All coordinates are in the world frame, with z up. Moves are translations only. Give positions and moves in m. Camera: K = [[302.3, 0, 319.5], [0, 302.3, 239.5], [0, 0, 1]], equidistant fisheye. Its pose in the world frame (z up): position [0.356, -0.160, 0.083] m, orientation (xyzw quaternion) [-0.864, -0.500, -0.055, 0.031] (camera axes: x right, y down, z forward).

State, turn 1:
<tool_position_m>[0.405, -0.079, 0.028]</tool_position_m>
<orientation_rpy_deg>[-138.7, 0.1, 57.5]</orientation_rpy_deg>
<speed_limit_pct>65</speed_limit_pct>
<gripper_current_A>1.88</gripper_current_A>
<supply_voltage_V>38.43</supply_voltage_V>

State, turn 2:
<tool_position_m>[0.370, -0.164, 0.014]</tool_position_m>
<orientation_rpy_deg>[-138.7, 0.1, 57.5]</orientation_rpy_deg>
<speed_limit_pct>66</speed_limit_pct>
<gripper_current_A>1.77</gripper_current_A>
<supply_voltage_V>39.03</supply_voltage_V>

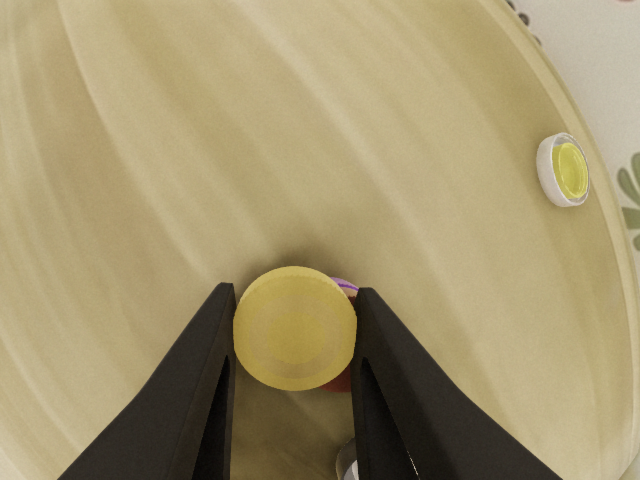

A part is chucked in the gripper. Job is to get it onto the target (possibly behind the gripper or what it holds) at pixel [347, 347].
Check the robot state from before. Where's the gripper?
[0.370, -0.164, 0.014]
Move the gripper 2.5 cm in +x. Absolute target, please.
[0.395, -0.164, 0.014]
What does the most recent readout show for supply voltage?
39.03 V
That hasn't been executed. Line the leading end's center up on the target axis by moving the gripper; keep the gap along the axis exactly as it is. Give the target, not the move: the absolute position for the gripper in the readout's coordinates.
[0.385, -0.156, 0.014]
